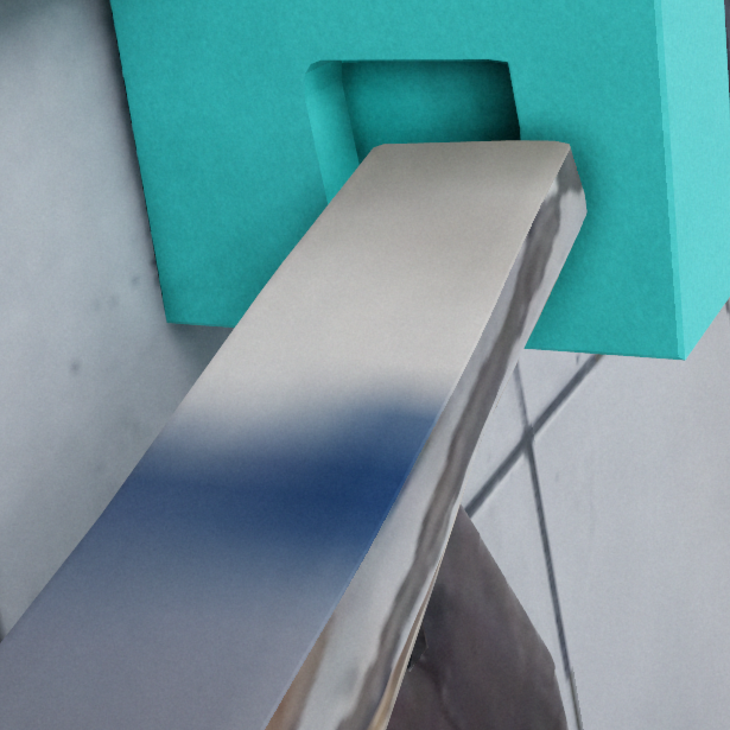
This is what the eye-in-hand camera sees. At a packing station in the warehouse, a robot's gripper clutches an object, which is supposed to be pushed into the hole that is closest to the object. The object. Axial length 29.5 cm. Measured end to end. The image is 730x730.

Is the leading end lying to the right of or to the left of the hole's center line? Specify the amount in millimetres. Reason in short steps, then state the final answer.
Leading end at (481, 197), hole at (411, 133)
Gap along the axis ≈ 3.8 mm
Pushed straight in, it lands at (490, 190)
Its miss has a component of 80.2 px right
Scale that way ≈ 5.92 px/mm
Offset = 80.2 / 5.92 = 13.5 mm
=> 13.5 mm right

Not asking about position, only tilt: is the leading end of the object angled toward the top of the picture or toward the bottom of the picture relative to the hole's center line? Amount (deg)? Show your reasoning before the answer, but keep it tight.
Leading end at (481, 197)
50 mm back along its center line: (365, 410)
If it were straight, that would be at (324, 319)
The difference has a component of 89.7 px toward the bottom of the picture
At about 7.14 px/mm, that's 89.7 / 7.14 = 12.6 mm
Its tail end leans asin(12.6 / 50) = 15° that way, so its leading end points toward the top of the picture
=> 15° up

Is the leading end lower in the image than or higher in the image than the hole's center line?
lower

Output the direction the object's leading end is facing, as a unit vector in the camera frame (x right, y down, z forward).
[0.33, -0.56, 0.76]

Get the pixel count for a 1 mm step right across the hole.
5.8

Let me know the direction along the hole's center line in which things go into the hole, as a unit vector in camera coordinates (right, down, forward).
[0.43, -0.32, 0.84]

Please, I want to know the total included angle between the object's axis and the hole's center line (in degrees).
16
